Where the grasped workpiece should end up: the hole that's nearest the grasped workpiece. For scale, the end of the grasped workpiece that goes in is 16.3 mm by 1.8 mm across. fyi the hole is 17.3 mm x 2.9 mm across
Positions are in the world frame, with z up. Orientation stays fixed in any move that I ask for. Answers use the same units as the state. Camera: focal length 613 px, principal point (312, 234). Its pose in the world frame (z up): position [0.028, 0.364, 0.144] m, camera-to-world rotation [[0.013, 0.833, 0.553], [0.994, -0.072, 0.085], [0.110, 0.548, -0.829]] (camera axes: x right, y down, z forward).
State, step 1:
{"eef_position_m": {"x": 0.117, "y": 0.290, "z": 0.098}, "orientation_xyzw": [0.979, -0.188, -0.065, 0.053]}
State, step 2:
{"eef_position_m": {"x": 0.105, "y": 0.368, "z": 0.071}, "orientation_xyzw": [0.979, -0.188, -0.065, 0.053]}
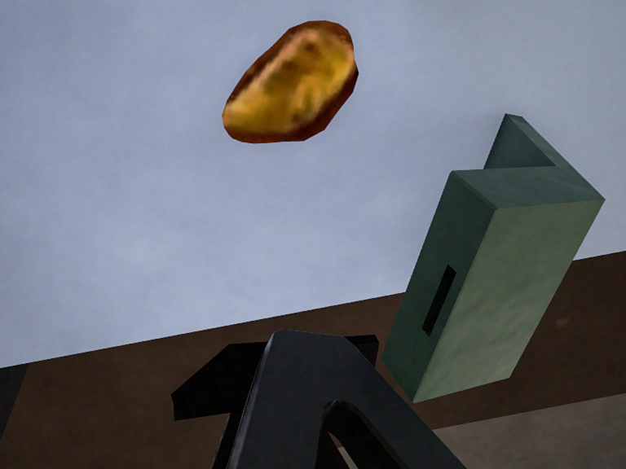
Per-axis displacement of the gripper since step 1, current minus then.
{"x": -0.012, "y": 0.078, "z": -0.027}

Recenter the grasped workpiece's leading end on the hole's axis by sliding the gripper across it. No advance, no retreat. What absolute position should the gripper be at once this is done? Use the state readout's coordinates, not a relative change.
{"x": 0.102, "y": 0.366, "z": 0.063}
